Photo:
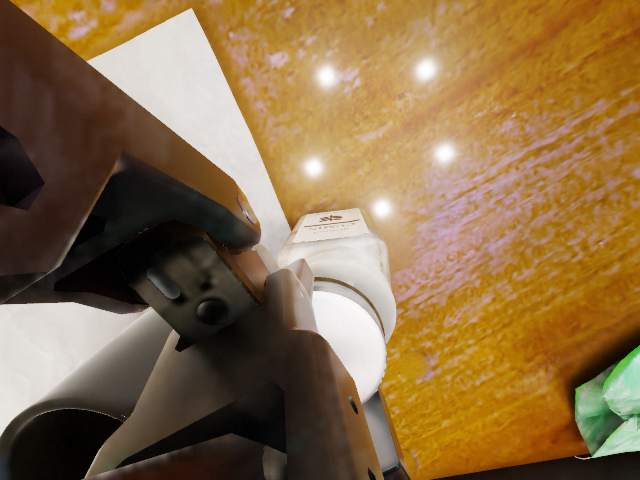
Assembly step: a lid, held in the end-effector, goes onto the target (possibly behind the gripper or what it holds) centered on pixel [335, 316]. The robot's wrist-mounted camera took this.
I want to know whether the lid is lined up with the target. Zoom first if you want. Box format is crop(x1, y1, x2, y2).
crop(150, 120, 450, 420)
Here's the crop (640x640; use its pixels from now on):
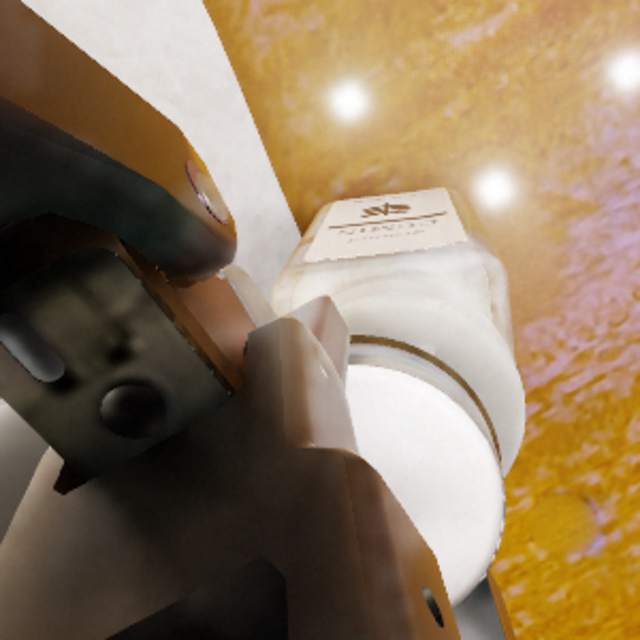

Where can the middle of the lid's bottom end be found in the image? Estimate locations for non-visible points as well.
(359, 469)

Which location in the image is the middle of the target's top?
(396, 419)

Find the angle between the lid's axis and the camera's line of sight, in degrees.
25 degrees

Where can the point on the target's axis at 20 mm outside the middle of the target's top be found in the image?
(396, 486)

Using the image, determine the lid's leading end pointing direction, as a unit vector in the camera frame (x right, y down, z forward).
[0.04, -0.15, 0.99]

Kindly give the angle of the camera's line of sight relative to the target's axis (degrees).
25 degrees

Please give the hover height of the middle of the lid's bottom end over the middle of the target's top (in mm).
2.4 mm

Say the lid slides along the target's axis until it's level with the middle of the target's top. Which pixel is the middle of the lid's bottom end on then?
(360, 462)

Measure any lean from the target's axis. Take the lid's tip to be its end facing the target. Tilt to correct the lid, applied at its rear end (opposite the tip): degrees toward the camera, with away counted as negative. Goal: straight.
-5°

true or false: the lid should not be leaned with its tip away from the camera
true

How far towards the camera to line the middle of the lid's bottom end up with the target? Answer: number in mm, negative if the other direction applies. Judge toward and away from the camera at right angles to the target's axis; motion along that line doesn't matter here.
7.9

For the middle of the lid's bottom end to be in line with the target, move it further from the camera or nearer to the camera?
Nearer

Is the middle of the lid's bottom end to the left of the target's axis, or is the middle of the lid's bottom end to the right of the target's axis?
Left
